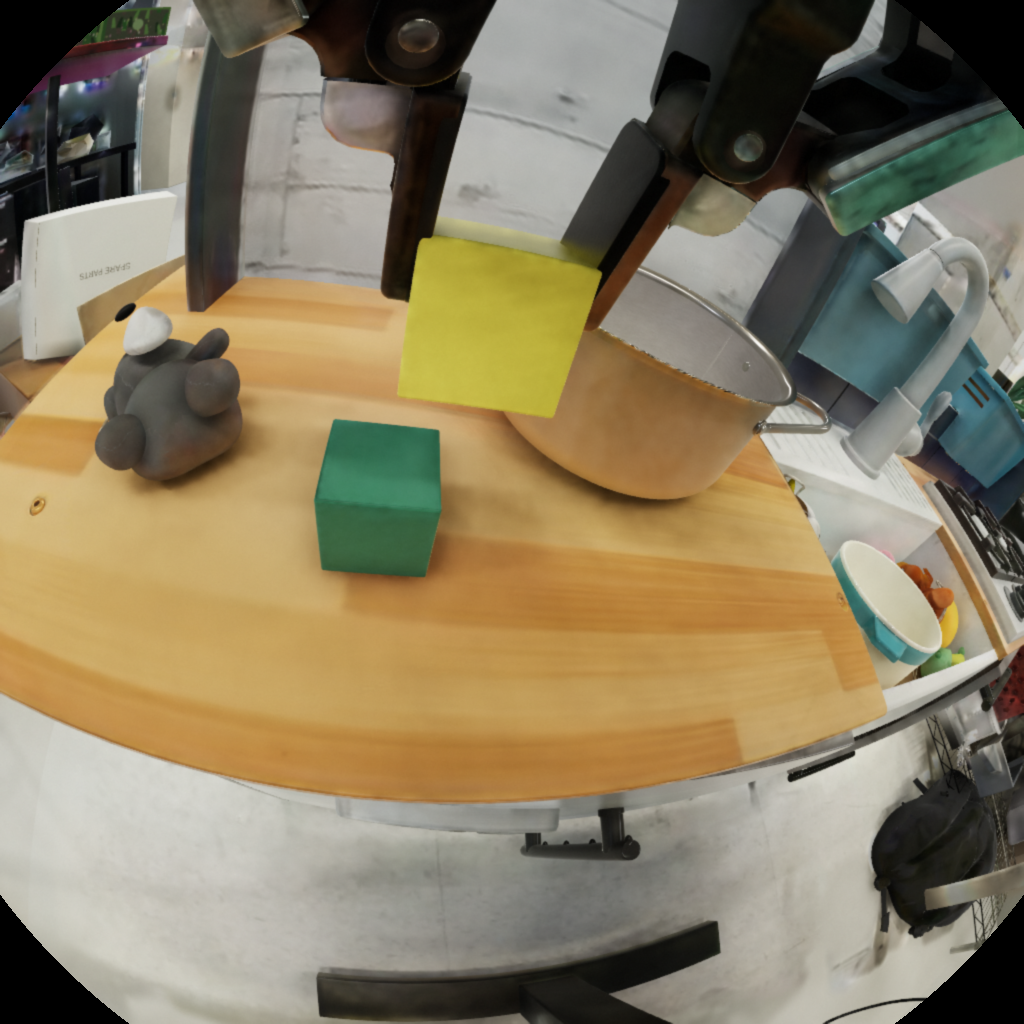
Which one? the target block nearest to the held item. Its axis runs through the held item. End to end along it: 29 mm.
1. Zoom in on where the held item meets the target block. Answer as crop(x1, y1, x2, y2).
crop(260, 80, 760, 580)
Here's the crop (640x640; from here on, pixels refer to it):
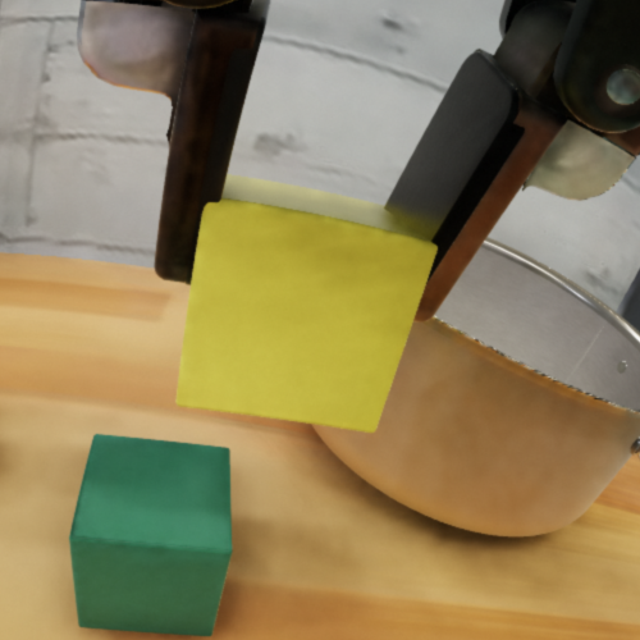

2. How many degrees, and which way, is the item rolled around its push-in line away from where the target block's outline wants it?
3° clockwise.

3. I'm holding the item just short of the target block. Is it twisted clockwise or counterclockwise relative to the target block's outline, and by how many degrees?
Clockwise, 3 degrees.

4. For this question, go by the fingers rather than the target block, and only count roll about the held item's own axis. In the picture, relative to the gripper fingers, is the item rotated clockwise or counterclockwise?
It's rotated clockwise.

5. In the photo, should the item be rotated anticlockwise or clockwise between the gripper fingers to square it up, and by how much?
It should be rotated 2° anticlockwise between the fingers.

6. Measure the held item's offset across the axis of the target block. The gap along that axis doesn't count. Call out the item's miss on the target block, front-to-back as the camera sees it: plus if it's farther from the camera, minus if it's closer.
+1 mm

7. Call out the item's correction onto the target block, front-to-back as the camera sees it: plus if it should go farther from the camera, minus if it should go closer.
-1 mm

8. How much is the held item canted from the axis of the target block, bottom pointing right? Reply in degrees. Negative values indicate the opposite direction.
2

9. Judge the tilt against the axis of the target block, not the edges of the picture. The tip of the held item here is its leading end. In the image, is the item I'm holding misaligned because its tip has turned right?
Yes
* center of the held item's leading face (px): (274, 375)
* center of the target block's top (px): (156, 486)
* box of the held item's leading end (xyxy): [174, 330, 375, 435]
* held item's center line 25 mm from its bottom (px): (308, 226)
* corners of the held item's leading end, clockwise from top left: (192, 330), (347, 354), (375, 435), (174, 408)
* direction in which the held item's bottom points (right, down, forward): [-0.23, 0.71, 0.66]
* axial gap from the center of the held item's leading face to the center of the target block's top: 28 mm
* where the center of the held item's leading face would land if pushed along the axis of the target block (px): (241, 498)
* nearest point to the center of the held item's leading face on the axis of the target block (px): (172, 359)
